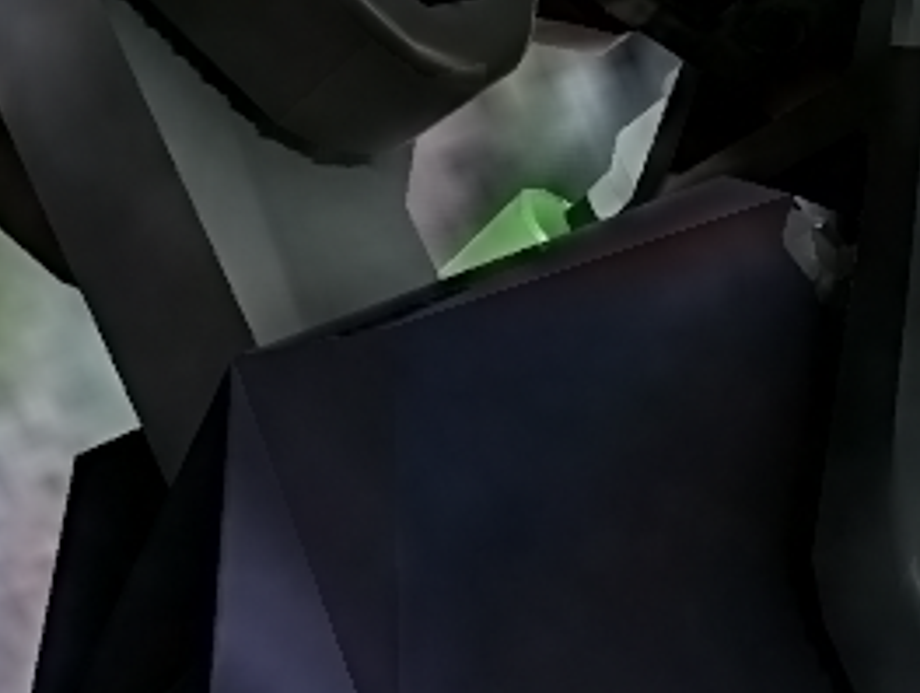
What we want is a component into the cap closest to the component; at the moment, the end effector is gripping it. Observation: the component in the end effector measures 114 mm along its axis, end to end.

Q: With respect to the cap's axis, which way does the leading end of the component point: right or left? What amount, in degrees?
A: 9 degrees left
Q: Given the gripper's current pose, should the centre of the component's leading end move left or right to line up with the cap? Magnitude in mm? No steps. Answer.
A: 0.5 mm right
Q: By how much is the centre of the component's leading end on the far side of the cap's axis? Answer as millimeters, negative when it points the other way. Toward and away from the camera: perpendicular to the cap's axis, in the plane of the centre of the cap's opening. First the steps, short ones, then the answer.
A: Leading end at (577,226), cap at (573,235)
Gap along the axis ≈ 3.3 mm
Pushed straight in, it lands at (559,244)
Its miss has a component of 15.2 px closer to the camera
Scale that way ≈ 3.01 px/mm
Offset = 15.2 / 3.01 = 5.0 mm
Final answer: -5.0
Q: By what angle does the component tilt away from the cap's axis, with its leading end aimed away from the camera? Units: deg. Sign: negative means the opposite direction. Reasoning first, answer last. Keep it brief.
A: Leading end at (577,226)
10 mm back along its center line: (636,182)
If it were straight, that would be at (630,170)
The difference has a component of 3.6 px closer to the camera
At about 2.55 px/mm, that's 3.6 / 2.55 = 1.4 mm
Its back end leans asin(1.4 / 10) = 8° that way, so its leading end points farther from the camera
Final answer: 8
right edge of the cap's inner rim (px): (610,271)
